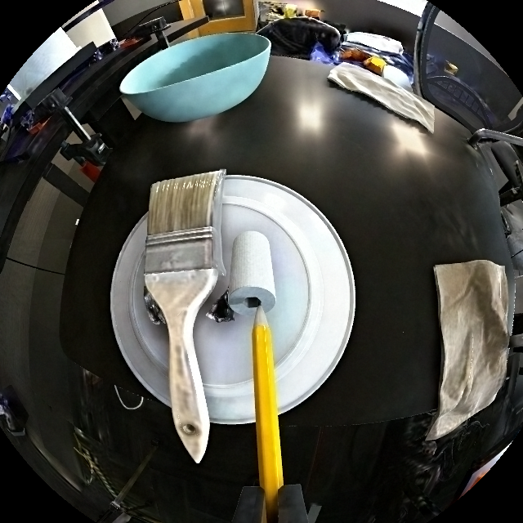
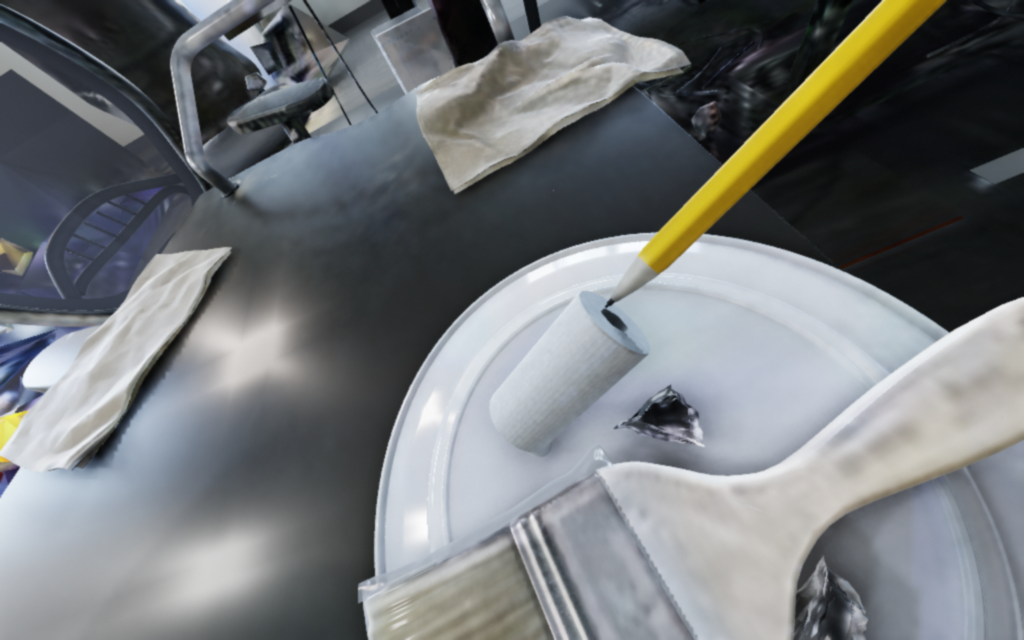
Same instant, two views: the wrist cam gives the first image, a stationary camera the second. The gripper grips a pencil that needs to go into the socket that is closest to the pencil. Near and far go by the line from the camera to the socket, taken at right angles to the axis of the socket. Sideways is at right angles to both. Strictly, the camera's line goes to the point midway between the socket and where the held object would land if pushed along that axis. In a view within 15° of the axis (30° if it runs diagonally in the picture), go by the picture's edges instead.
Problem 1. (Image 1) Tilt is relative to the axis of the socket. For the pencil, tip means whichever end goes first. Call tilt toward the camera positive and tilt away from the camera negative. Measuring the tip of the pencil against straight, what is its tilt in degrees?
+6°

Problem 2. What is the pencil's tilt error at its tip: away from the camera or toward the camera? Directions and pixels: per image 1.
The tip is off by 6° toward the camera.

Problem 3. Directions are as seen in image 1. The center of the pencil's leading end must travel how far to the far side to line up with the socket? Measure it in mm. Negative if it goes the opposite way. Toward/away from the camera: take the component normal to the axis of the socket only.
+2

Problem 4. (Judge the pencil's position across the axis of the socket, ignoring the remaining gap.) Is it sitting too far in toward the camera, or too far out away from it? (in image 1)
Too far in toward the camera

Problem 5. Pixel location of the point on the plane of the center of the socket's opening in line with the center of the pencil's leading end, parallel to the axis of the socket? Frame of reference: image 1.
[259, 299]

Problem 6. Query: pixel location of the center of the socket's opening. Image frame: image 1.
[251, 302]

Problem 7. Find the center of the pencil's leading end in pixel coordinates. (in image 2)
[605, 307]

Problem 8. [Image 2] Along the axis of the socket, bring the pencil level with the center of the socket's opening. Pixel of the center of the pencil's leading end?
[603, 309]

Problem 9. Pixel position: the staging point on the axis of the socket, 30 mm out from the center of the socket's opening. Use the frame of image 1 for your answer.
[253, 365]

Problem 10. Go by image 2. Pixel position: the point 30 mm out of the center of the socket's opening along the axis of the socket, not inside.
[719, 212]

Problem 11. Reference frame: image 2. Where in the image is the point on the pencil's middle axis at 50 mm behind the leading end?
[806, 108]

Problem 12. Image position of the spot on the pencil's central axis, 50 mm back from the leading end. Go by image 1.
[266, 421]

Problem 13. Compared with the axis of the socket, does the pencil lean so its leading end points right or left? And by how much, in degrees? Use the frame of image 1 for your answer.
0 degrees

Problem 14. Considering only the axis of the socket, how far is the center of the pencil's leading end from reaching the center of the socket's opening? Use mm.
1 mm

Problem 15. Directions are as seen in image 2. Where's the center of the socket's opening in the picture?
[614, 320]

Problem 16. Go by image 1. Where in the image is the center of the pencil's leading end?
[259, 301]
